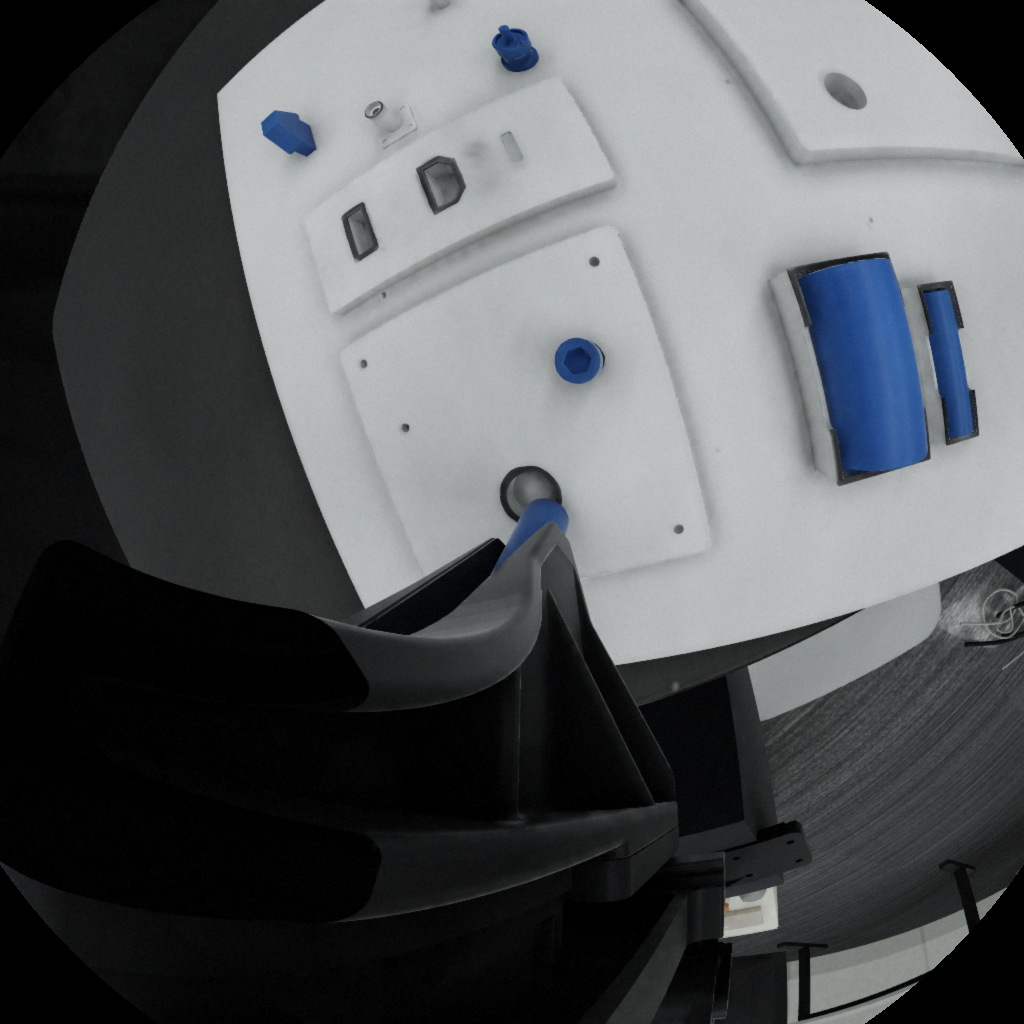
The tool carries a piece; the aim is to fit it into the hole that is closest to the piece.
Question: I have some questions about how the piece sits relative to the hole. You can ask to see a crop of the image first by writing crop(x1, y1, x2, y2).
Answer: crop(480, 430, 640, 590)
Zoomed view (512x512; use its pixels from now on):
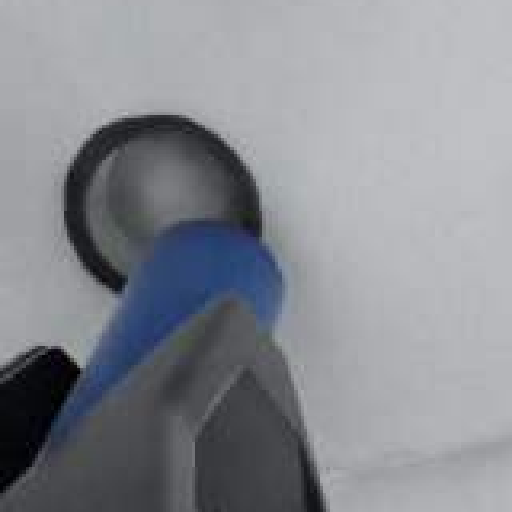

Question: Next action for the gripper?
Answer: Tilt the piece's tail end 2° left and 6° toward the top of the picture, pivoting on its leading end. Shift the piece 6.1 mm left and 6.5 mm toward the top of the picture. Then slide it straight in.

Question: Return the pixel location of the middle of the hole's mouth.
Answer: [161, 215]

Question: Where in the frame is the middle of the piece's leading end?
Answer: [210, 286]

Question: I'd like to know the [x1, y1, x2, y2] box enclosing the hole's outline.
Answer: [85, 136, 239, 290]

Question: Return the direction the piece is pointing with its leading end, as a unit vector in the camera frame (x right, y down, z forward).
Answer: [0.25, -0.42, 0.87]

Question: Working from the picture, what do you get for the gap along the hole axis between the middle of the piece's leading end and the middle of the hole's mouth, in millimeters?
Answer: 2.8

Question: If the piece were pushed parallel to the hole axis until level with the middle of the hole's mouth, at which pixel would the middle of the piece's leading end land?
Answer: [215, 278]
